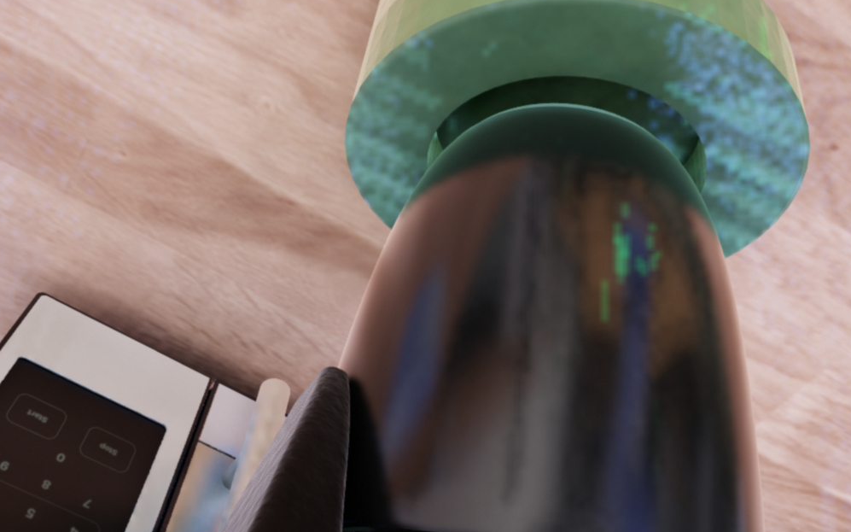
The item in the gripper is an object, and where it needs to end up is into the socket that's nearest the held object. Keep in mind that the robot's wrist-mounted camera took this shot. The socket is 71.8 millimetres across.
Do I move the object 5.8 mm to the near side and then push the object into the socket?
Not yet. That move goes the wrong way. Swing the object's rear end 3° right, pivoting on its leading end. Shift the object 5.8 mm to the far side. Then guide it straight in.
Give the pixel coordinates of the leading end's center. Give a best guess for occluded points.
[560, 181]
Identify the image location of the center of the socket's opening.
[561, 175]
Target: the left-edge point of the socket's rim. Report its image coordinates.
[427, 170]
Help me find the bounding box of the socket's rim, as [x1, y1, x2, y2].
[427, 76, 706, 252]
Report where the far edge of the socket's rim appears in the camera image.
[557, 252]
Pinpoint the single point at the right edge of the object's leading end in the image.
[680, 191]
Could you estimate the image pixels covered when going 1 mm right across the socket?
3.9
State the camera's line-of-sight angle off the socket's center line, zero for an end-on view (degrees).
50°
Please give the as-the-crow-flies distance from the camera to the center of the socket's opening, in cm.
21.6 cm
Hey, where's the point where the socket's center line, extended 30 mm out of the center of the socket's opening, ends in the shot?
[557, 270]
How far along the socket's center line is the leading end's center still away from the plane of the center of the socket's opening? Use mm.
6.8 mm
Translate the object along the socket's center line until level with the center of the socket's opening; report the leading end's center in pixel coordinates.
[561, 161]
